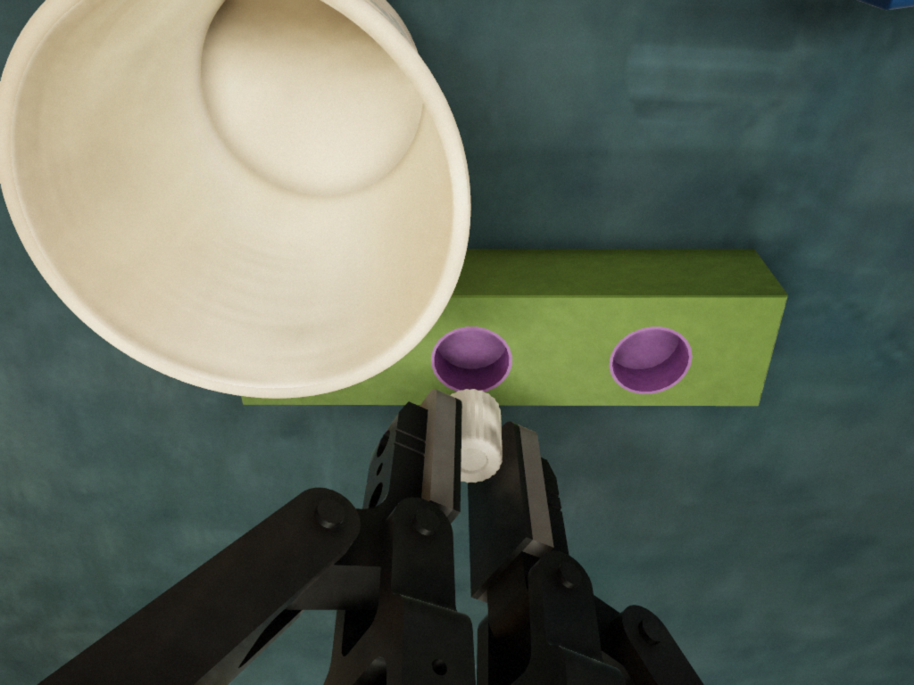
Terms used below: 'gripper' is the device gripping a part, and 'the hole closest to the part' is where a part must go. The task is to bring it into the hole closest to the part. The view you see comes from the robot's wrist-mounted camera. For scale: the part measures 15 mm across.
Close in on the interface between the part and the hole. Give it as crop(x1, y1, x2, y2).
crop(370, 280, 560, 470)
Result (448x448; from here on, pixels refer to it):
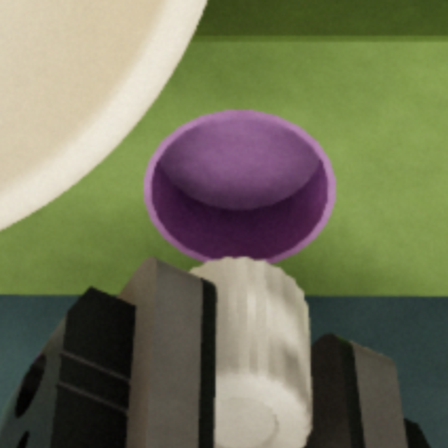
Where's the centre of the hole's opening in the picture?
[239, 191]
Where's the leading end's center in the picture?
[236, 312]
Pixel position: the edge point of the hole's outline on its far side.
[239, 262]
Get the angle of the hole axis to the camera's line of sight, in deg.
34
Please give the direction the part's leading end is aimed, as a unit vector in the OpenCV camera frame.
[0.00, -0.55, 0.84]
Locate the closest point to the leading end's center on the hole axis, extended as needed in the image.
[239, 295]
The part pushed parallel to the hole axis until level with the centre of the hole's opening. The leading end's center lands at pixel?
[236, 206]
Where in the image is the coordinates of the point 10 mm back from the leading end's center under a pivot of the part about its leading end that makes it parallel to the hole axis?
[235, 374]
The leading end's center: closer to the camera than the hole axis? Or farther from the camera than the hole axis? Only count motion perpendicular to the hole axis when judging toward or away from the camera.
Farther
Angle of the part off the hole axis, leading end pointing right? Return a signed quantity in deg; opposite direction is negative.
-1
